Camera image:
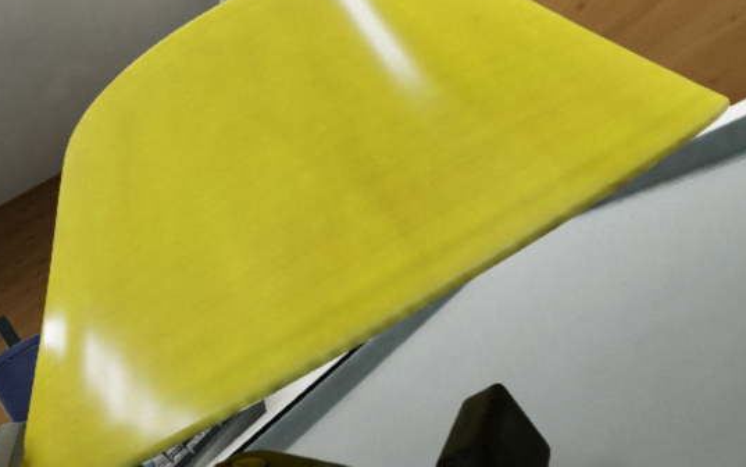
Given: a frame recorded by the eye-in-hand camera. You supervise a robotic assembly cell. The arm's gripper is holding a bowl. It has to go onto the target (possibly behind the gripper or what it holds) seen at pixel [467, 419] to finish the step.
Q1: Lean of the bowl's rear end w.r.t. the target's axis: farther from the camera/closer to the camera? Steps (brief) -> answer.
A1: If it were straight, the bowl would be seen about 84° from end-on
It's seen about 87° from end-on
Its rear end leans 87 - 84 = 3° farther from the camera, so its bottom points closer to the camera
=> Farther

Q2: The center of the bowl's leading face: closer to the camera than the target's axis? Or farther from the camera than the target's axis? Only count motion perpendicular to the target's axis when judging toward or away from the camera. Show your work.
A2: Bottom at (390, 285), target at (467, 419)
Gap along the axis ≈ 39.6 mm
Pushed straight on, it lands at (483, 412)
Its miss has a component of 5.1 px closer to the camera
Scale that way ≈ 1.47 px/mm
Offset = 5.1 / 1.47 = 3.5 mm
=> Closer

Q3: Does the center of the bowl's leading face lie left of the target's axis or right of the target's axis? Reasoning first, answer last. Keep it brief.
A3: Bottom at (390, 285), target at (467, 419)
Gap along the axis ≈ 39.6 mm
Pushed straight on, it lands at (483, 412)
Its miss has a component of 17.4 px right
Scale that way ≈ 3.88 px/mm
Offset = 17.4 / 3.88 = 4.5 mm
=> Right

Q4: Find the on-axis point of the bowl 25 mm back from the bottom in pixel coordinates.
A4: (346, 204)

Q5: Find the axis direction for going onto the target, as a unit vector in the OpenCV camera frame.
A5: [0.60, 0.78, -0.15]
